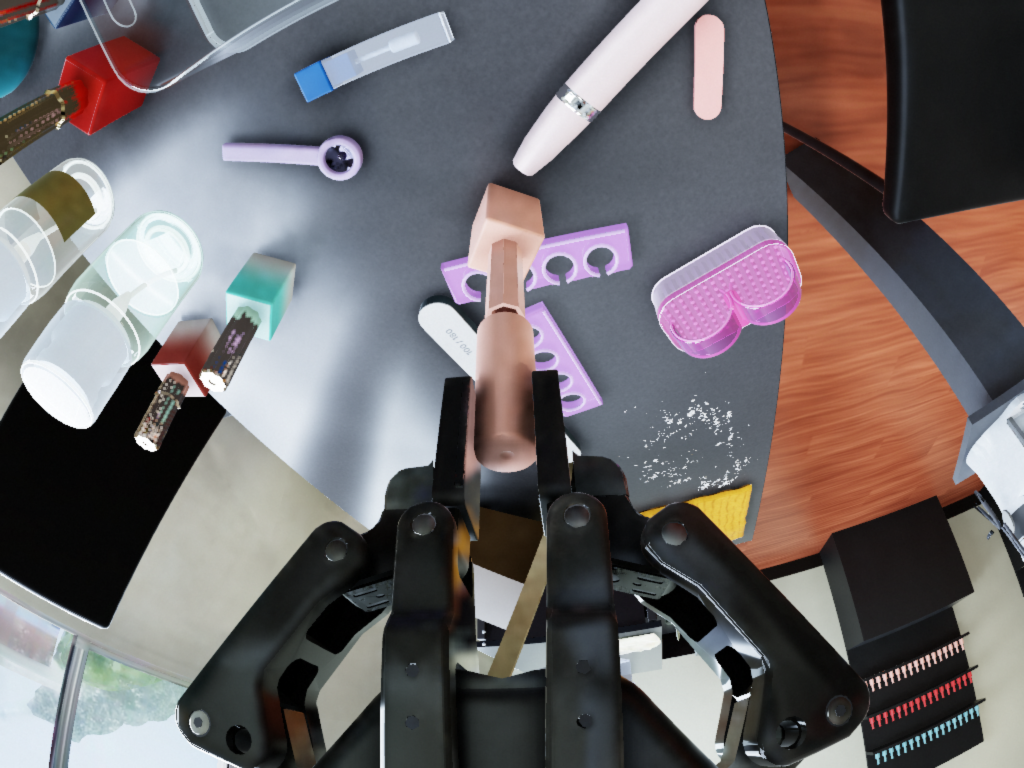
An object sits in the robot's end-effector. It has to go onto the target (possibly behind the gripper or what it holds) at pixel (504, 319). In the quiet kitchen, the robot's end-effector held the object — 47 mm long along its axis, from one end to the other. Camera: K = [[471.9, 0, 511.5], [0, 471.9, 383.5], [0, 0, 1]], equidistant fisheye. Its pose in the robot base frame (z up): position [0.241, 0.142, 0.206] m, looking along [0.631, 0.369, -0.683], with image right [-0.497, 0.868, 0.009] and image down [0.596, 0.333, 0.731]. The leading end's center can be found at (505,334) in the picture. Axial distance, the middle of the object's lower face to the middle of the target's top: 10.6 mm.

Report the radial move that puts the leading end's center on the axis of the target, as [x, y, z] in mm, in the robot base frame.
[2.1, 1.1, 0.0]
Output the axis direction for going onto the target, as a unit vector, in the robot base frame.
[0.00, 0.00, -1.00]
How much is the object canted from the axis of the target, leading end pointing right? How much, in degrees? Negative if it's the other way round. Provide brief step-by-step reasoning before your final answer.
Leading end at (505,334)
30 mm back along its center line: (506,404)
If it were straight, that would be at (505,406)
The difference has a component of 1.1 px right
At about 3.66 px/mm, that's 1.1 / 3.66 = 0.3 mm
Its tail end leans asin(0.3 / 30) = 1° that way, so its leading end points left
Answer: -1
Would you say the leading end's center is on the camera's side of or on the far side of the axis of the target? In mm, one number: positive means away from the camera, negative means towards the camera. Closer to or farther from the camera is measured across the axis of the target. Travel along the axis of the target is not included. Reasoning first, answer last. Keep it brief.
Leading end at (505,334), target at (504,319)
Gap along the axis ≈ 10.6 mm
Pushed straight on, it lands at (505,313)
Its miss has a component of 5.5 px towards the camera
Scale that way ≈ 2.31 px/mm
Offset = 5.5 / 2.31 = 2.4 mm
Answer: -2.4
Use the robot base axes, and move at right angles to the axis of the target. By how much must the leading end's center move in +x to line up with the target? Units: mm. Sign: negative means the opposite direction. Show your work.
Move right ≈ -0.1 mm, along [-0.49, 0.87, 0.00]
Move away from the camera ≈ 2.4 mm, along [0.87, 0.49, 0.00]
x: -0.1 × -0.49 + 2.4 × 0.87 = 2.1 mm
Answer: 2.1
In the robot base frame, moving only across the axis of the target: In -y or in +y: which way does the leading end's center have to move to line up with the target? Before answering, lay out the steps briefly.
Move right ≈ -0.1 mm, along [-0.49, 0.87, 0.00]
Move away from the camera ≈ 2.4 mm, along [0.87, 0.49, 0.00]
y: -0.1 × 0.87 + 2.4 × 0.49 = 1.1 mm
Answer: +y
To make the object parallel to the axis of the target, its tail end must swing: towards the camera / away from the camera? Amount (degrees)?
2 degrees away
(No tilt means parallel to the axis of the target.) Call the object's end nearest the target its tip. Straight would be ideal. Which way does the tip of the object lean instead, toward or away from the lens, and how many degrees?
Away from the lens, 2°
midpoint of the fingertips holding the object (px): (505,397)
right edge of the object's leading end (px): (533,334)
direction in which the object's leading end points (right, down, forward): [-0.02, -0.71, 0.70]
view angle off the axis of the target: 39 degrees
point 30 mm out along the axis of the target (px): (504,383)
